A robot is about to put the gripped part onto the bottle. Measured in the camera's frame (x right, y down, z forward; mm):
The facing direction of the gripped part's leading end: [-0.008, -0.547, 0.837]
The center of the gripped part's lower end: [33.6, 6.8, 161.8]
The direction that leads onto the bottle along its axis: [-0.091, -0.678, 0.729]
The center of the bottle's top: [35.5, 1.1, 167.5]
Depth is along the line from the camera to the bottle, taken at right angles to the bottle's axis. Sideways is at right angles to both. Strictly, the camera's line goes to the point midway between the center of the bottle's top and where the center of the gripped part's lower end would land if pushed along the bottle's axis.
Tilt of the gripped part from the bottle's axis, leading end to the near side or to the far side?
far side

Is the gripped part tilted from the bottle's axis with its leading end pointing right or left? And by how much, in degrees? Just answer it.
1° right

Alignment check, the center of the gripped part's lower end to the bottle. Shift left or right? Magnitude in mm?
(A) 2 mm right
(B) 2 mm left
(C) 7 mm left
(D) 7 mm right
A
